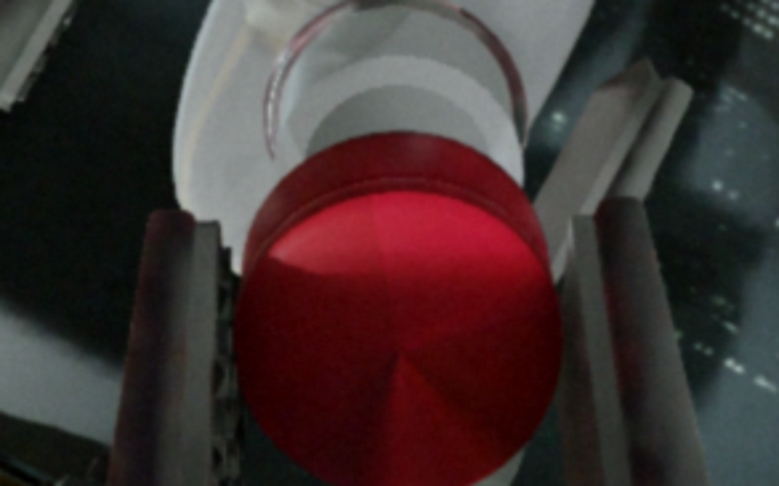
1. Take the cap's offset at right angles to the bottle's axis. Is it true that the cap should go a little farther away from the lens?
No

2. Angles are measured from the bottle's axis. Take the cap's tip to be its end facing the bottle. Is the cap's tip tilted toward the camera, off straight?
No.

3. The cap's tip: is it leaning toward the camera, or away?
away
